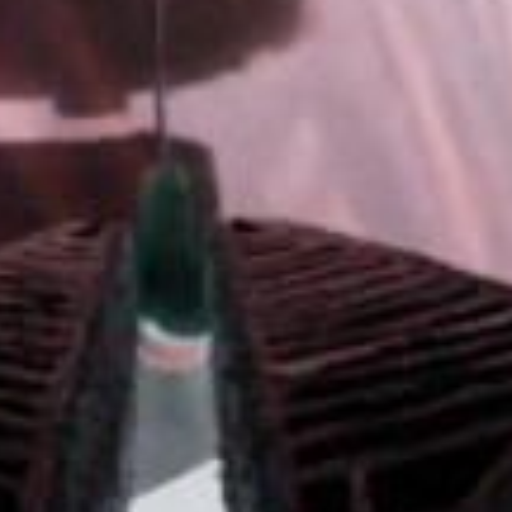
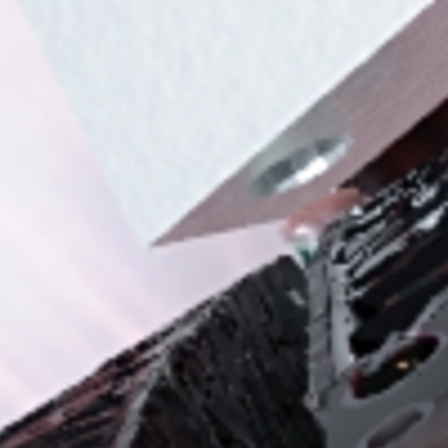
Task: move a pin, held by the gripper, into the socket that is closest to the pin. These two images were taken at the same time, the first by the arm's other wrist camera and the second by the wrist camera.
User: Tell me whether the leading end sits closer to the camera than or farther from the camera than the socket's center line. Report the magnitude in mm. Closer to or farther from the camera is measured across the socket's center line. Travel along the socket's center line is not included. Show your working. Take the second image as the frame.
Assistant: The second image: leading end at [317, 210], socket at [299, 167]
The first image: leading end at [175, 337], socket at [167, 385]
Let g be the gap along the axis, d the offset away from the second image's camera, and s the offset to the right in the second image
s ≈ -0.3 mm
In the second image it looks 3.5 mm out along the axis: 0.97 g + 0.26 d = 3.5
In the first image it looks 4.0 mm out along the axis: 0.58 g + 0.8 d + 0.15 s = 4.0
Solving: g = 2.8 mm, d = 3.0 mm
=> farther, 3.0 mm
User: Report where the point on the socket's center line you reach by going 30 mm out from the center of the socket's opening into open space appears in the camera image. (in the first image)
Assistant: [155, 147]
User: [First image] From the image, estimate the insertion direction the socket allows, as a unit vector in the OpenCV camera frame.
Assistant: [0.03, 0.80, 0.59]
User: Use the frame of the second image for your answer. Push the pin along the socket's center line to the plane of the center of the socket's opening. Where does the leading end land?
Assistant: [300, 178]
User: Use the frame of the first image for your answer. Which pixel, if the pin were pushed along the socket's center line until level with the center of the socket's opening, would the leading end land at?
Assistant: [176, 357]
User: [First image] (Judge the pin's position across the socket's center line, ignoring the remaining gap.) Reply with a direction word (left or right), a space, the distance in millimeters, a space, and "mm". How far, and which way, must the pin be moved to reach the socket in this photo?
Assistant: left 0.9 mm
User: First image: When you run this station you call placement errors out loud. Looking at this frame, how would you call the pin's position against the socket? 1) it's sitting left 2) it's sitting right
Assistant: 2
